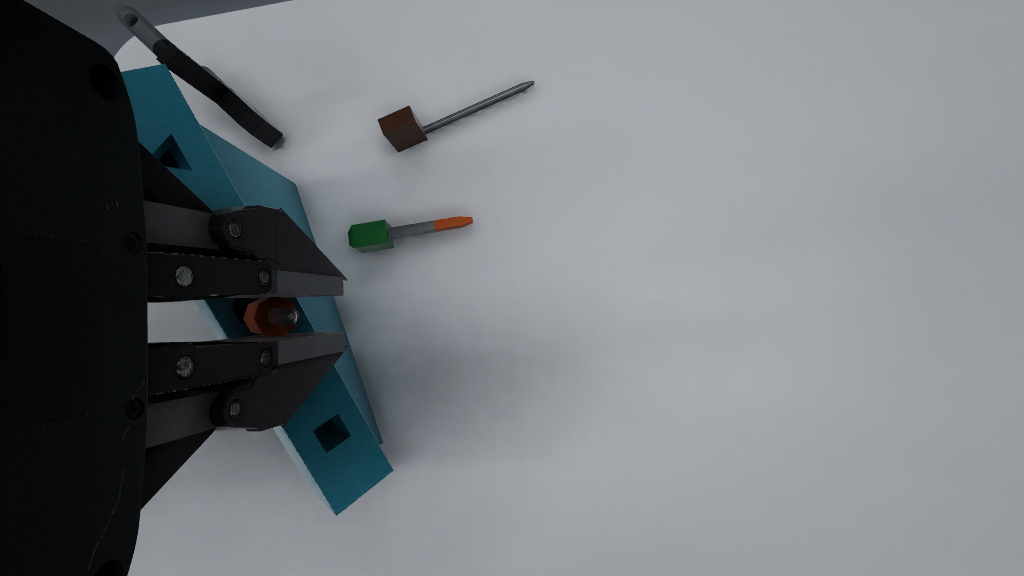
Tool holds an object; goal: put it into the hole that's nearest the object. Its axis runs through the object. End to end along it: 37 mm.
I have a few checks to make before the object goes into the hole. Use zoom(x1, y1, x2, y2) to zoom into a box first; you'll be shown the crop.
zoom(210, 260, 330, 380)
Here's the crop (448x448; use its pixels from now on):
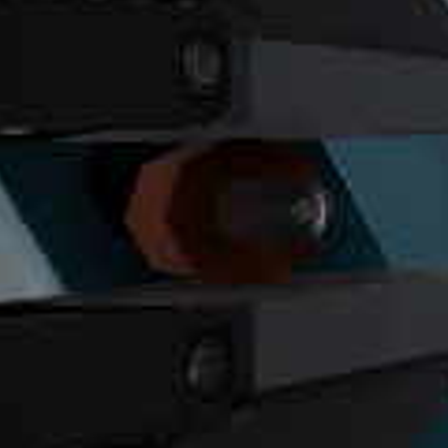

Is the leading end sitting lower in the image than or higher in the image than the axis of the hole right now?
Lower

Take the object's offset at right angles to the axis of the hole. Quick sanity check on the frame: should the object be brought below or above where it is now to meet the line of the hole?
Above

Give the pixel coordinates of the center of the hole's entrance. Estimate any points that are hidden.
(176, 168)

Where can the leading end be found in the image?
(204, 211)

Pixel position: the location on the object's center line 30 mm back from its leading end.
(284, 210)

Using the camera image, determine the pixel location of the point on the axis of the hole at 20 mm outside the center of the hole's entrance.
(223, 164)

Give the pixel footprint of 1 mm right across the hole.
12.3

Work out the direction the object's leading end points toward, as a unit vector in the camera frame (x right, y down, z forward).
[-0.61, 0.05, 0.79]

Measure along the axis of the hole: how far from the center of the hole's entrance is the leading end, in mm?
Unclear when looking along the axis: roughly 0 to 13 mm. A look from the side would help.

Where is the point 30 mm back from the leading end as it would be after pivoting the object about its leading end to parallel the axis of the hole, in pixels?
(282, 210)
